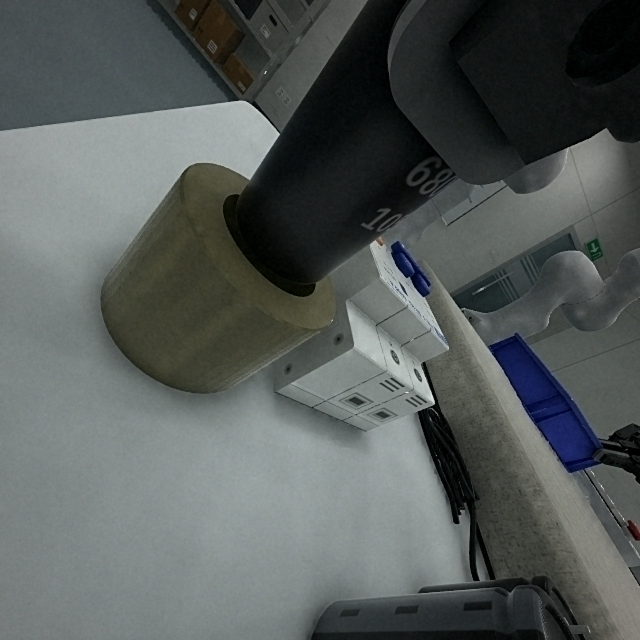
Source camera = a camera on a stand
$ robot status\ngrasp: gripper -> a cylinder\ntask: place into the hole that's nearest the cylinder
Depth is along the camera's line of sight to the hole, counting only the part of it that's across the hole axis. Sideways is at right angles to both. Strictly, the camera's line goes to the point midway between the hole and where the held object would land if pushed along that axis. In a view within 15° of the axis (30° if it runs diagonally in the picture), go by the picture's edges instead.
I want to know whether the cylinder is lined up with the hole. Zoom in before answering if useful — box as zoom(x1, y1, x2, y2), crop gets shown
zoom(140, 120, 410, 390)
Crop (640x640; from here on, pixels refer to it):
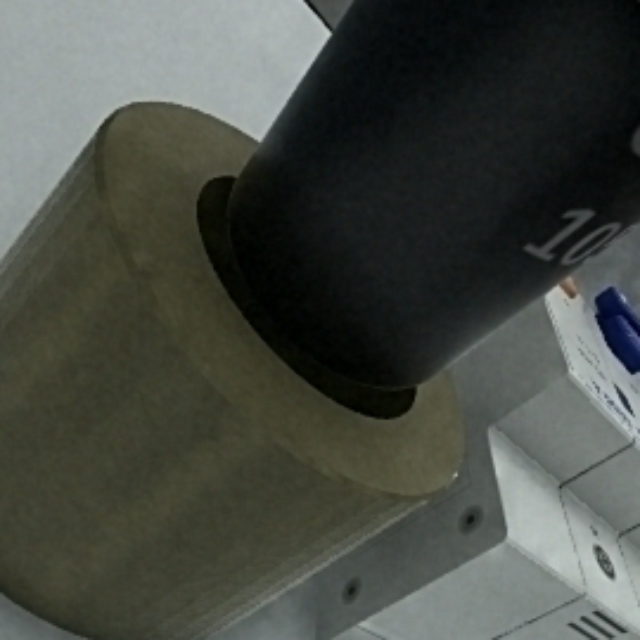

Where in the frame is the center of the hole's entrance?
[320, 297]

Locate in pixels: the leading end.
[347, 276]

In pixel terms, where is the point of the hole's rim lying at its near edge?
[267, 345]

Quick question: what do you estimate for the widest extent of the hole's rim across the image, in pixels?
304

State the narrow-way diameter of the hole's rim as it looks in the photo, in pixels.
122

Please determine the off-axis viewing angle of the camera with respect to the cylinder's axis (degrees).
52.4

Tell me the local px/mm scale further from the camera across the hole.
3.5

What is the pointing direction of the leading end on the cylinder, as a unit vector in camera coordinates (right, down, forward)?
[-0.63, 0.38, 0.68]

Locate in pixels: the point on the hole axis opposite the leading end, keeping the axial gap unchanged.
[346, 274]

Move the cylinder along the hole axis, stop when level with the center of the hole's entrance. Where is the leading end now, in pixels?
[321, 299]

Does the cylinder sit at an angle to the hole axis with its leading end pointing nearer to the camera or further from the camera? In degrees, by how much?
16.2 degrees further

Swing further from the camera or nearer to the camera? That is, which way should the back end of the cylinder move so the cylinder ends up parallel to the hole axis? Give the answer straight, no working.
Further
